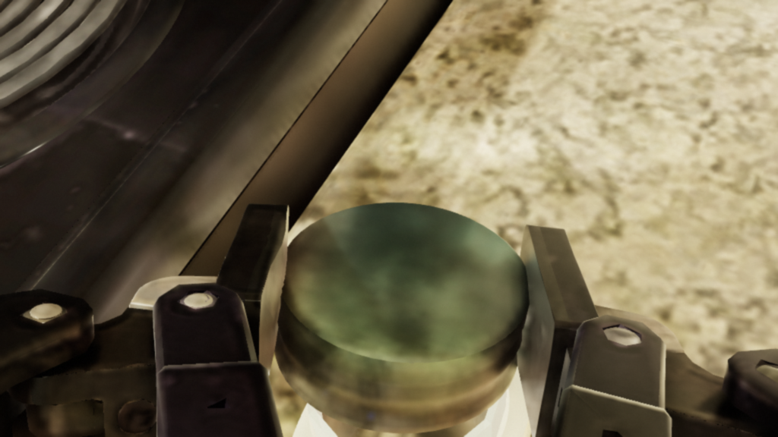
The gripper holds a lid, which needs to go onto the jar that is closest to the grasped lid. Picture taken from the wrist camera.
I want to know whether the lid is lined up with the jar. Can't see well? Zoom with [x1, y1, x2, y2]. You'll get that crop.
[200, 97, 540, 437]
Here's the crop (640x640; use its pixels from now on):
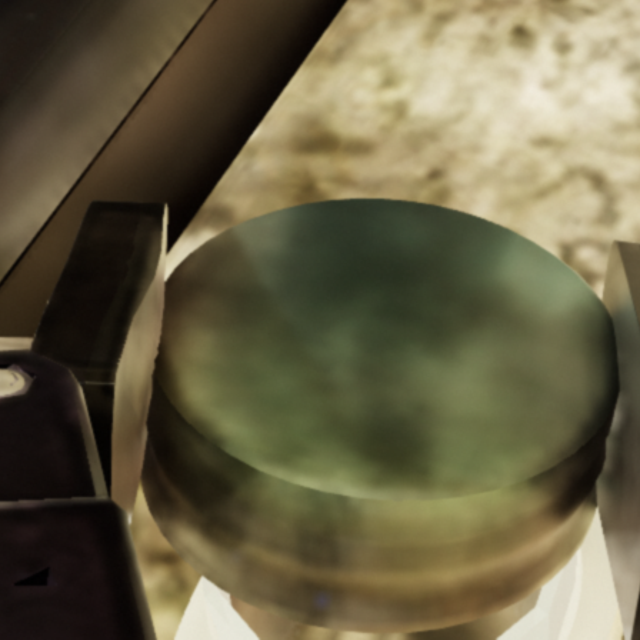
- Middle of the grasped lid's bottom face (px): (370, 456)
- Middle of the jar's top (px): (382, 516)
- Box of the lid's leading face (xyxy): [140, 315, 597, 634]
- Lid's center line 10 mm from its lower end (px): (379, 376)
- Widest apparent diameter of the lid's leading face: 461 px
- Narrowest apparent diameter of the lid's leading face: 316 px
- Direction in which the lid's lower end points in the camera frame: [-0.07, 0.82, 0.56]
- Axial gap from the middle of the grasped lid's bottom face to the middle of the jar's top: 11.7 mm
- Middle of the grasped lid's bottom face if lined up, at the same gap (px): (372, 456)
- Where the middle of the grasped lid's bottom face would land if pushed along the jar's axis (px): (380, 516)

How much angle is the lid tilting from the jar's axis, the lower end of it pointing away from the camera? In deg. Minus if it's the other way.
-15.1

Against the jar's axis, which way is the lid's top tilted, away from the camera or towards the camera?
Away

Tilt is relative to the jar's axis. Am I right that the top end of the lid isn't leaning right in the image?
No
